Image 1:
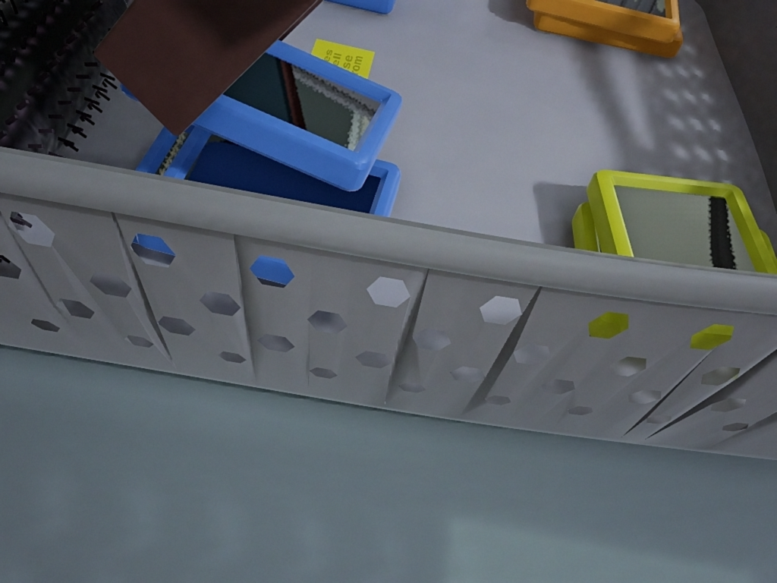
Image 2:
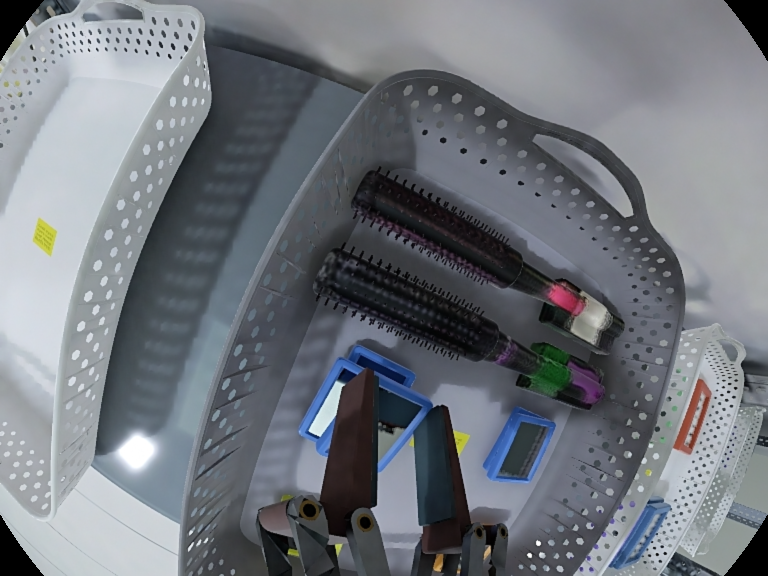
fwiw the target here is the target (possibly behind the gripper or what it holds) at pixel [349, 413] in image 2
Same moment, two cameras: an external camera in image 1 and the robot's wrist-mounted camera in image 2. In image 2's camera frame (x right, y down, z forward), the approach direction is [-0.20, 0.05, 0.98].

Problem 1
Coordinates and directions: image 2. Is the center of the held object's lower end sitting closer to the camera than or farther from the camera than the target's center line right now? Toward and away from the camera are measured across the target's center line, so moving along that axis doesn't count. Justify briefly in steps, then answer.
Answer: Image 2: leading end at [372, 422], target at [349, 413]
Image 1: leading end at [270, 108], target at [276, 191]
Let g be the gap along the axis, d the offset away from image 2's camera, and s the offset to the right in image 2
s ≈ 10.1 mm
In image 2 it looks 8.1 mm out along the axis: 0.36 g + 0.93 d - 0.07 s = 8.1
In image 1 it looks 18.4 mm out along the axis: 0.73 g + 0.34 d + 0.59 s = 18.4
Solving: g = 15.4 mm, d = 3.5 mm
Final answer: Farther
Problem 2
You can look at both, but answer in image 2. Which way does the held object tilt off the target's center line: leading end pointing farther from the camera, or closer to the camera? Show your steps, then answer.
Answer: If it were straight, the held object would be seen about 24° from end-on
It's seen about 40° from end-on
Its rear end leans 40 - 24 = 16° farther from the camera, so its leading end points closer to the camera
Final answer: Closer
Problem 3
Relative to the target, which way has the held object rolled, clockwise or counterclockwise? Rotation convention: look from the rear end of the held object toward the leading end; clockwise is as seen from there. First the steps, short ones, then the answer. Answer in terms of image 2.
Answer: Across its leading end, its midline runs from [346, 456] to [401, 384]
Matched to the target, that would run from [347, 457] to [400, 383]
So it's rolled about 2° clockwise
Final answer: Clockwise
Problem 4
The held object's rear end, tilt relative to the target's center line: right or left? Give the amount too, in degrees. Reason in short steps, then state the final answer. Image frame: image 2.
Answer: Leading end at [372, 422]
10 mm back along its center line: [378, 434]
If it were straight, that would be at [376, 430]
The difference has a component of 0.6 px right
At about 2.03 px/mm, that's 0.6 / 2.03 = 0.3 mm
Its rear end leans asin(0.3 / 10) = 2° that way, so its leading end points left
Final answer: 2° right
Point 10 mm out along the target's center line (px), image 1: [277, 157]
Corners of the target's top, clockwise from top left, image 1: [202, 111], [405, 166], [363, 285], [126, 220]
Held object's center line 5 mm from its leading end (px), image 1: [276, 88]
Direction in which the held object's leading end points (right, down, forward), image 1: [-0.34, 0.73, 0.60]
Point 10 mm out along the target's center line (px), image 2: [351, 419]
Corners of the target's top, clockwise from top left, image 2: [340, 356], [403, 389], [358, 462], [295, 433]
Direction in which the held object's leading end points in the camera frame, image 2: [-0.29, -0.20, 0.93]
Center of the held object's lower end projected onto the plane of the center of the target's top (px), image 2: [368, 413]
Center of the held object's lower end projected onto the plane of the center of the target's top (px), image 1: [269, 160]
